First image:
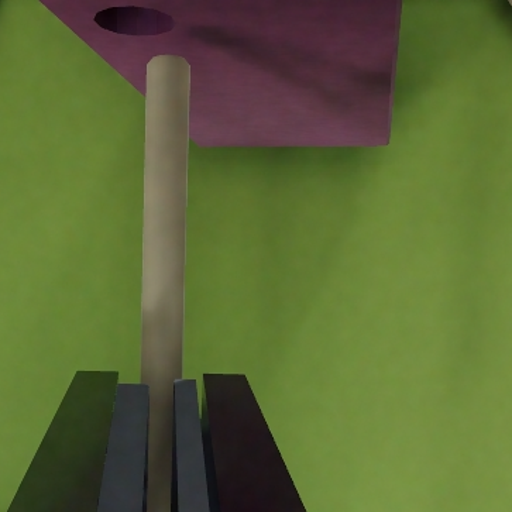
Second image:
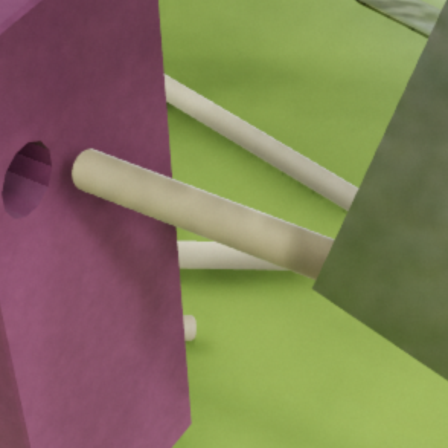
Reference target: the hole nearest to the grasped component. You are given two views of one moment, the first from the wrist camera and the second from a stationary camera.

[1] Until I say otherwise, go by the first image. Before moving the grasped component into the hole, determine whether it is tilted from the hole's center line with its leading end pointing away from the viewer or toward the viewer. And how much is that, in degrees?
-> 0°

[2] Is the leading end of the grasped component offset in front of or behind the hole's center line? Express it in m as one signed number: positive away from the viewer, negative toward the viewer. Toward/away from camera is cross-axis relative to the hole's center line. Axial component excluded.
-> -0.0017

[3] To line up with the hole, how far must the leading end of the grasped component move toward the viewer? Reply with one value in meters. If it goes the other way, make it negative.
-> -0.0017

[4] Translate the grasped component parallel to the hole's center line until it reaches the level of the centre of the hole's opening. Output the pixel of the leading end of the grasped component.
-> (170, 17)

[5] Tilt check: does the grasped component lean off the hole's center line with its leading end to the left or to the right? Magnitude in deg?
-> 1° left

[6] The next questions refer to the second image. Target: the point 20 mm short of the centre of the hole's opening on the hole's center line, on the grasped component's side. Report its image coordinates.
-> (197, 247)

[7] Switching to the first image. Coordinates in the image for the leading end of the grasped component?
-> (168, 59)

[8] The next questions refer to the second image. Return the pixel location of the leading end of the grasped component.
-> (81, 167)

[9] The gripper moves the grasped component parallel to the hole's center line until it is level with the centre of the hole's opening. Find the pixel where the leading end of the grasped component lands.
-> (49, 154)

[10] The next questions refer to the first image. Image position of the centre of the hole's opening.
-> (134, 21)

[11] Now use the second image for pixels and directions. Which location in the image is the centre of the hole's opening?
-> (27, 180)

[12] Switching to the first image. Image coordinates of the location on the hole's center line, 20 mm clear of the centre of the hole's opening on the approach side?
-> (126, 226)

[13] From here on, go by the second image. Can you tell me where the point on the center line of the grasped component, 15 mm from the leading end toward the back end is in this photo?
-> (210, 216)

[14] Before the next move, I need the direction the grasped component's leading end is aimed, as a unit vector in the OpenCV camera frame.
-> [-0.88, -0.38, 0.30]

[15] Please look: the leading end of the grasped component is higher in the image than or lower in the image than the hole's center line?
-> higher

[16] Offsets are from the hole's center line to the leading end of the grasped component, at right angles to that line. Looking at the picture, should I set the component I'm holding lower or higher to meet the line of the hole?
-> lower
